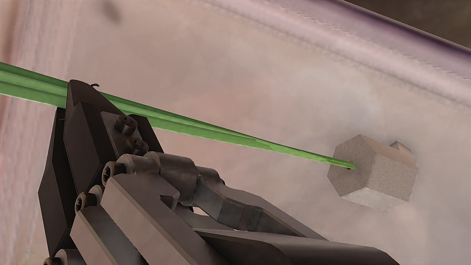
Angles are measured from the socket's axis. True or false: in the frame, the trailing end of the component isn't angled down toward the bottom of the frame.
False

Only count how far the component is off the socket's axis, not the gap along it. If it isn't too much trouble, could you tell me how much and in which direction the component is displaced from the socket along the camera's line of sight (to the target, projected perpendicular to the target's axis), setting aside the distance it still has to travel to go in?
6.6 mm toward the camera

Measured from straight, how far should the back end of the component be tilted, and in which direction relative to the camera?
10°, away from the camera
